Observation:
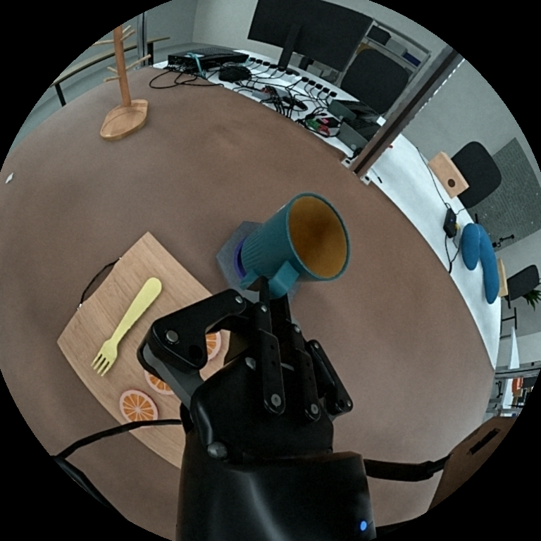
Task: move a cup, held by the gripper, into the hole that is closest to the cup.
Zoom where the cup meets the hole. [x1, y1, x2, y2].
[180, 180, 330, 330]
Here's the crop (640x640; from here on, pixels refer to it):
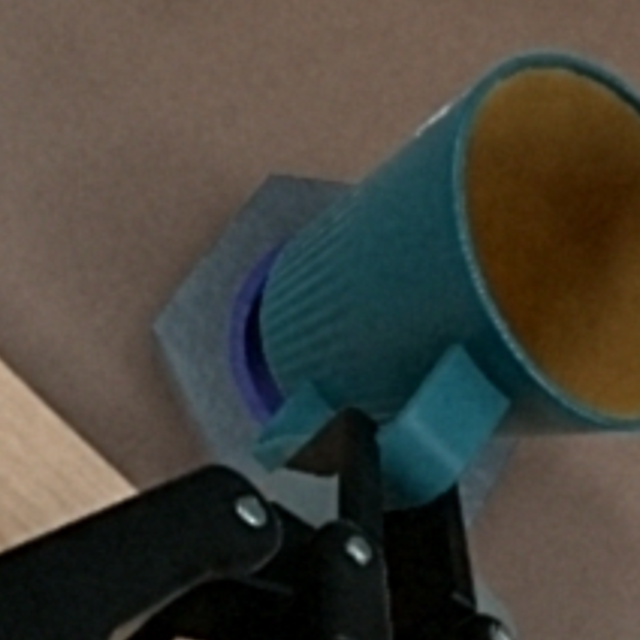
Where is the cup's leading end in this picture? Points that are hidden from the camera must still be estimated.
(365, 331)
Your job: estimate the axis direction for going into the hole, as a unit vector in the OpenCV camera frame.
[-0.24, 0.30, 0.92]
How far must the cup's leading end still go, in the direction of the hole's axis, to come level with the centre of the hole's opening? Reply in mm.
13.9 mm
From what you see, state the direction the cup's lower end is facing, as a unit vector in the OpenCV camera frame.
[-0.53, 0.16, 0.83]
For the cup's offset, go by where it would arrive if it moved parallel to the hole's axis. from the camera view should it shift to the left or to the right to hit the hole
to the right
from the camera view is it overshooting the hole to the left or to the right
to the left
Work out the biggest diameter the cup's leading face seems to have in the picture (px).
232
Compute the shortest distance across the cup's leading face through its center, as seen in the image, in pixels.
194
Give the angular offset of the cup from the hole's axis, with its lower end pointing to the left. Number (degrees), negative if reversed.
18
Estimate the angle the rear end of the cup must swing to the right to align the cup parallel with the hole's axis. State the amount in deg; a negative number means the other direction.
-18
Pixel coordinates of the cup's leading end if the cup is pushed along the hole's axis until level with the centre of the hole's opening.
(355, 347)
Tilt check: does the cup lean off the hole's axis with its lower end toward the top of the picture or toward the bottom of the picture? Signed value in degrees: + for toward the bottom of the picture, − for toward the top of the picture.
-6
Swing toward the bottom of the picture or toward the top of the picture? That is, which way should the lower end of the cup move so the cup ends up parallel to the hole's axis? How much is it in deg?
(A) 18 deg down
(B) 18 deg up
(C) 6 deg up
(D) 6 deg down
D
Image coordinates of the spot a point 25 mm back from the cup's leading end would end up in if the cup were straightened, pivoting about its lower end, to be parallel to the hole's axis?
(386, 297)
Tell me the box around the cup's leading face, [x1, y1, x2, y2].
[259, 220, 459, 447]
